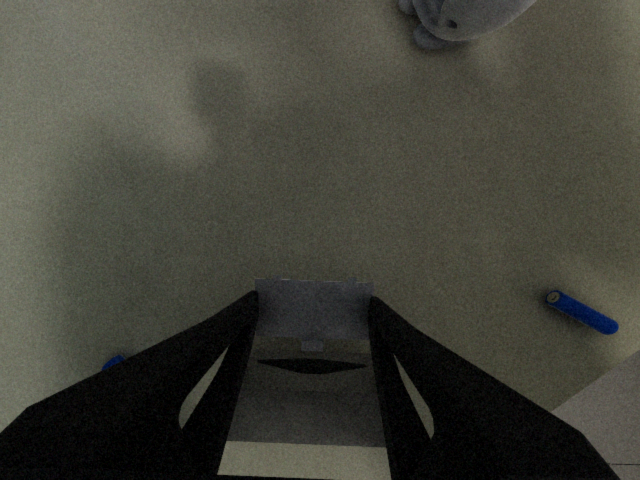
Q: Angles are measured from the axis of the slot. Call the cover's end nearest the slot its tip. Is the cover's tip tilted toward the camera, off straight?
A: Yes.
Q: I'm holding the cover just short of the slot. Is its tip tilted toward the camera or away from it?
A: Toward the camera.
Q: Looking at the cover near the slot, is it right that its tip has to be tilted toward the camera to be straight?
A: No
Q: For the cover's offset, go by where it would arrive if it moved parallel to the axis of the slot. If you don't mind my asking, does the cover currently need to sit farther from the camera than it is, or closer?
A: farther
